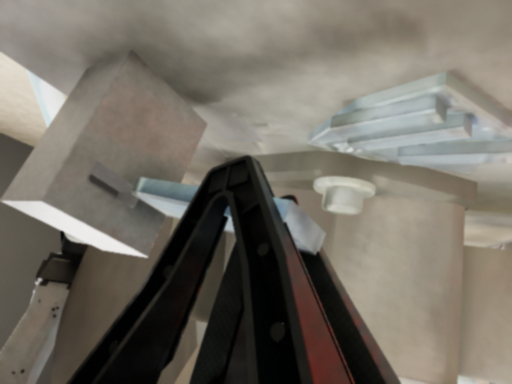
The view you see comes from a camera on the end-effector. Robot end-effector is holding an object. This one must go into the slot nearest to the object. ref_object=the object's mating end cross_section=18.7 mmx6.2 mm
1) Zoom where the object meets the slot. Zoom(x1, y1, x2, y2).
zoom(0, 30, 270, 300)
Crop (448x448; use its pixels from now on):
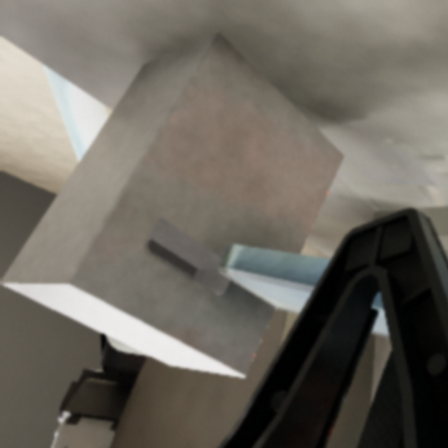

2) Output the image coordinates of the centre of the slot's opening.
(192, 258)

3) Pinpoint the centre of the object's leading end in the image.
(256, 278)

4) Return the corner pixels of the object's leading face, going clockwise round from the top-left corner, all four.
(229, 243), (293, 285), (280, 310), (214, 269)

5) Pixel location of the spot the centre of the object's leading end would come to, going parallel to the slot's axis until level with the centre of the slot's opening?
(245, 278)

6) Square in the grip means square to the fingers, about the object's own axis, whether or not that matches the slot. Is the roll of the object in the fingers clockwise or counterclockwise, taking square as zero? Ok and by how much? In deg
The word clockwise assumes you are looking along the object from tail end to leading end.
Clockwise, 2°

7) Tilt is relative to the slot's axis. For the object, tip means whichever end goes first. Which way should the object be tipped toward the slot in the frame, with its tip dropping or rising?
dropping

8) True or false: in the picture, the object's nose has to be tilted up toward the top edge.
False

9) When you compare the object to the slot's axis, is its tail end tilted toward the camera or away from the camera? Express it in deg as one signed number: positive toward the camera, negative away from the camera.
2

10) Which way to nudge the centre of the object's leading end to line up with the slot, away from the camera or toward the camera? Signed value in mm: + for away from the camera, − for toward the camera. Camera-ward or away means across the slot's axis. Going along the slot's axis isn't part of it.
-12.2

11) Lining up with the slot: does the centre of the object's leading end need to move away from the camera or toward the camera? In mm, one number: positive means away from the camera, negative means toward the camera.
-12.2

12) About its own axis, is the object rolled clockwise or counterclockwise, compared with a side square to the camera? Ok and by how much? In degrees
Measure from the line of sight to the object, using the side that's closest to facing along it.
Clockwise, 17°
